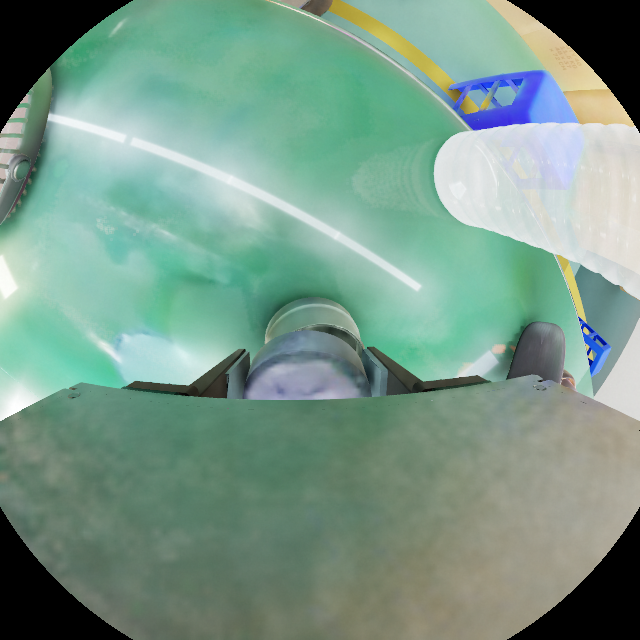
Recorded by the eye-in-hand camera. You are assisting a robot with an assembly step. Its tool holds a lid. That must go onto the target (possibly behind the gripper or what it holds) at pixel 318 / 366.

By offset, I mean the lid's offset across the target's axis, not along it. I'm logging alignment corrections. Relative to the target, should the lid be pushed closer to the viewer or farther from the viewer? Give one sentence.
It should be pushed farther from the viewer.
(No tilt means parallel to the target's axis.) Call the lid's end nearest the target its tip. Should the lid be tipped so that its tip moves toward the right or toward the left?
Its tip should move toward the left.
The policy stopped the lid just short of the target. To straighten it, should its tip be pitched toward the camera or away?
Its tip should be pitched toward the camera.
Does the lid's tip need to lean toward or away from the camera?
It needs to lean toward the camera.
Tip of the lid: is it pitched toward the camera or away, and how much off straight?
Away, 4°
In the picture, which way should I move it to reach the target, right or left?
right
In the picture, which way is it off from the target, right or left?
left
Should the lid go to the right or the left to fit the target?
It should go to the right.
